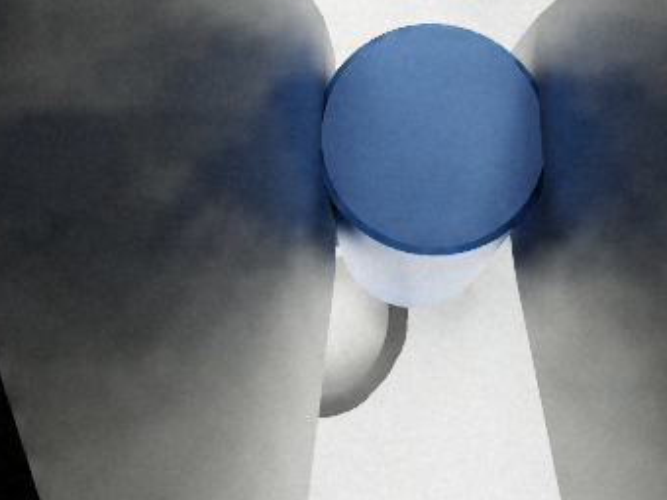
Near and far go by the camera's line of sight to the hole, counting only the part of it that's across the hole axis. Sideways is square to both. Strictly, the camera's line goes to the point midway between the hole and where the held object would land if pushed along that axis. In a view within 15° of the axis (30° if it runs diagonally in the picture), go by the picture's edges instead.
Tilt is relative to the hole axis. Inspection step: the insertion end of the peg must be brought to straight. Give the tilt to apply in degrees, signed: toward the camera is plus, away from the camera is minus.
20.4°

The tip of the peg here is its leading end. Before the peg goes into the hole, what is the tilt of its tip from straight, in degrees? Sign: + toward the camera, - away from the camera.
-20.4°

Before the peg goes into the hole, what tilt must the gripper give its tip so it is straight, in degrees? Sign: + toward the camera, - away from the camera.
+20.4°

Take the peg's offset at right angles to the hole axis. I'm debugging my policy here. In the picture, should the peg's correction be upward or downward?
Downward

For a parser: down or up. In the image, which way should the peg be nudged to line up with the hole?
down

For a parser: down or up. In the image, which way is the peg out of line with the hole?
up

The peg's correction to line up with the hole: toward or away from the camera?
Away

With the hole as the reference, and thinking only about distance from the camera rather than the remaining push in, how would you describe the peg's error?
Closer to the camera than the target

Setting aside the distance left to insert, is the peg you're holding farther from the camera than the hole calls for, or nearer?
Nearer
